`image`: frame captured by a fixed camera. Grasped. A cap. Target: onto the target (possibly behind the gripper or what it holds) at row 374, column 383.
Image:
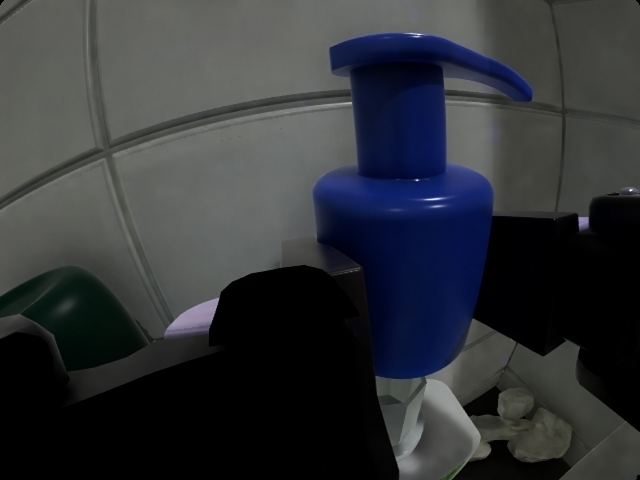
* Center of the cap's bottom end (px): (398, 322)
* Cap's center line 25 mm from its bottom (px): (402, 209)
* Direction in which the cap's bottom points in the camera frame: [0.11, 0.90, 0.43]
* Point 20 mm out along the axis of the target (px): (385, 325)
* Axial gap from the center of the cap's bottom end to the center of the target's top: 25.2 mm
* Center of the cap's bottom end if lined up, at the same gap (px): (385, 309)
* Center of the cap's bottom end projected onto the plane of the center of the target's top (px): (392, 387)
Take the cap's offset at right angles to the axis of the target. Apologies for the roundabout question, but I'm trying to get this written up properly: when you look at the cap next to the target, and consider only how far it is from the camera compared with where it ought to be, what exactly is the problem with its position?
It's too close to the camera
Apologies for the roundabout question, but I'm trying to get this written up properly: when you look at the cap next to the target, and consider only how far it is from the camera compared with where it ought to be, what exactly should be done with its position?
Move it farther from the camera
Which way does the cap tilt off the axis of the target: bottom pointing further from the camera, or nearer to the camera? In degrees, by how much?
Further, 0.2°
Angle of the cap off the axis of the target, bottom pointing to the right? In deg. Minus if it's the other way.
-1.1
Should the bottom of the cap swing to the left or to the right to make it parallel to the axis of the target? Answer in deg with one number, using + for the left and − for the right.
-1.1
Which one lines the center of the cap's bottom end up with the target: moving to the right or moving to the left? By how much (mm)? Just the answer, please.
Left, 2.9 mm
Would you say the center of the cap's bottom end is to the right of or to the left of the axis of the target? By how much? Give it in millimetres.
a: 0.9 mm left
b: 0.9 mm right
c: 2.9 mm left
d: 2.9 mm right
d
